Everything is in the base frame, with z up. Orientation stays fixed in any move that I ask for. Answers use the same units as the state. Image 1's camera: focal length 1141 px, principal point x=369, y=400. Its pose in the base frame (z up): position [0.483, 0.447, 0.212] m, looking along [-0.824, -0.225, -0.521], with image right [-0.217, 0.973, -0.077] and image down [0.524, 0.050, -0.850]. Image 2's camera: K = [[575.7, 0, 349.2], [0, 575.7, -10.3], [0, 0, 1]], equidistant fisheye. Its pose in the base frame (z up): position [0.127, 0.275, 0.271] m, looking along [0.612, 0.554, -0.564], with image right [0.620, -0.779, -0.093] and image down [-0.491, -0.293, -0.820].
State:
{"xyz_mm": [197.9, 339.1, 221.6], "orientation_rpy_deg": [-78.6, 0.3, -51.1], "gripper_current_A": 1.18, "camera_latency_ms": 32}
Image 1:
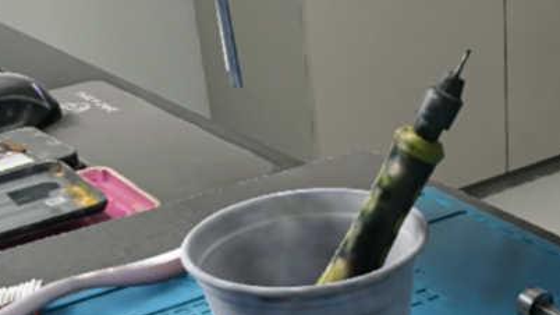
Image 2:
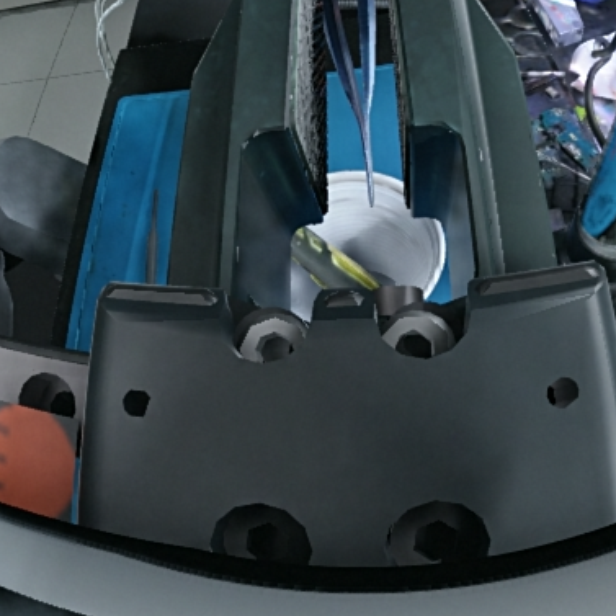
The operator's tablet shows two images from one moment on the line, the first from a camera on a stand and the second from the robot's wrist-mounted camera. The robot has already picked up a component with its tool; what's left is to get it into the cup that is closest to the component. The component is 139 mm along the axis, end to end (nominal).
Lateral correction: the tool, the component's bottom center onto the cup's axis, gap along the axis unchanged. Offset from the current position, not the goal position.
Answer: [-0.9, 14.0, 0.0]
